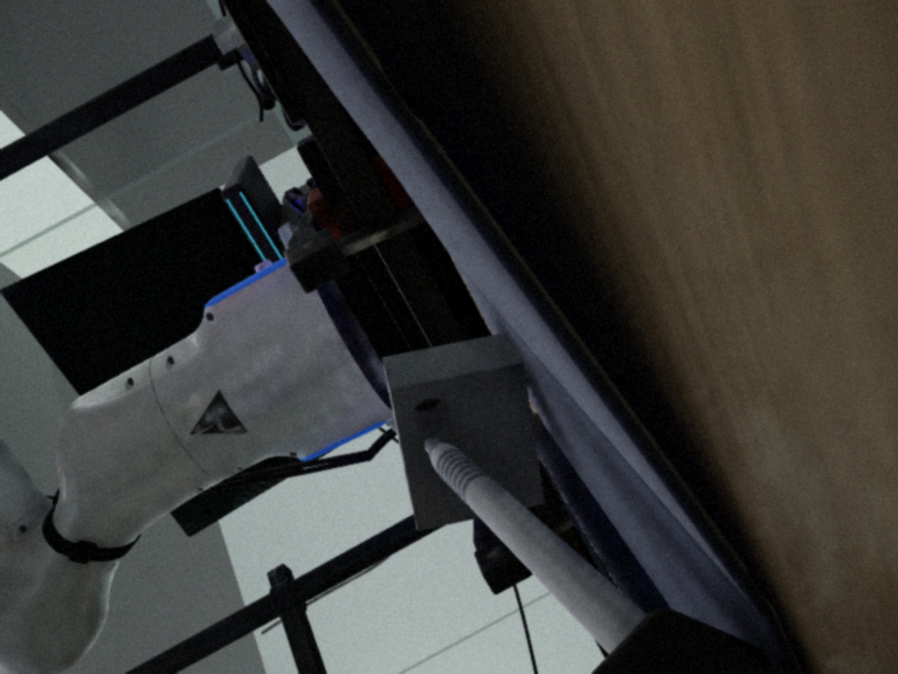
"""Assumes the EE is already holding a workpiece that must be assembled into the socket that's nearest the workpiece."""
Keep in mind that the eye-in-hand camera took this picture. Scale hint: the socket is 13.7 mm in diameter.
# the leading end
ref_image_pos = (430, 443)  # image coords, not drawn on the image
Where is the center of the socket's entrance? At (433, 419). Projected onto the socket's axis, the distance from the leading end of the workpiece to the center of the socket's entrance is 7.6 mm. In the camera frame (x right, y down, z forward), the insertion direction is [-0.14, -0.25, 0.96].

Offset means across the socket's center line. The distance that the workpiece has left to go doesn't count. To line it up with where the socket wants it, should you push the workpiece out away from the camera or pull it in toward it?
Pull in

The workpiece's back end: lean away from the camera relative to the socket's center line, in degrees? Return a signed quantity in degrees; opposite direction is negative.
-4

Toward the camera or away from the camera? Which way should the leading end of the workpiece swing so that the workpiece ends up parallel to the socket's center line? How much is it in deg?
Toward, 4°

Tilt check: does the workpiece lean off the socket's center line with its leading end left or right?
Left

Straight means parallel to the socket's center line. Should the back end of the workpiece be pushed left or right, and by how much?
Left, 10°

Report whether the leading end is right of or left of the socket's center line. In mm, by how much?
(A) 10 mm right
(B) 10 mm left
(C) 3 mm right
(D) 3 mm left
D

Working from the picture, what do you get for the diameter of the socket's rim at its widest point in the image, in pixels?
44 px

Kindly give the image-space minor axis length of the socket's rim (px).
41 px

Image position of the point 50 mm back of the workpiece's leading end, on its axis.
(481, 492)

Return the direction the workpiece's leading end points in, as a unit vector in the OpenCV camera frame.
[-0.27, -0.12, 0.95]

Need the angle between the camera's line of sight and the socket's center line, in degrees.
21°

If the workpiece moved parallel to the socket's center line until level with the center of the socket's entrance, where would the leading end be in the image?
(427, 434)
